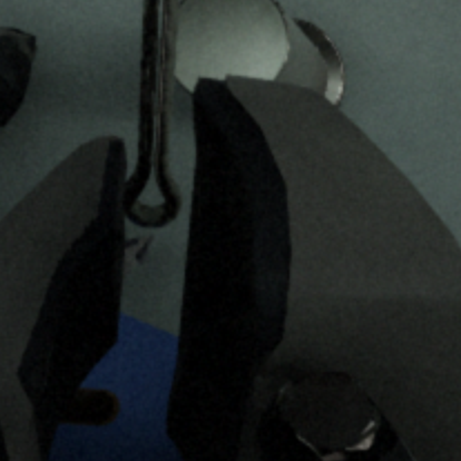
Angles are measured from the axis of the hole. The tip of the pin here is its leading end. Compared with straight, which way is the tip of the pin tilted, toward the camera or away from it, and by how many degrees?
Away from the camera, 4°
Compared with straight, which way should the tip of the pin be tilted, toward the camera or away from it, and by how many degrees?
Toward the camera, 4°
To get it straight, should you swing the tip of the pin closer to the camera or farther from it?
closer
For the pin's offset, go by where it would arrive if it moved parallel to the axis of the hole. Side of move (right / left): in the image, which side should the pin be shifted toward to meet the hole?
Left
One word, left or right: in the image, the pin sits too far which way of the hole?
right
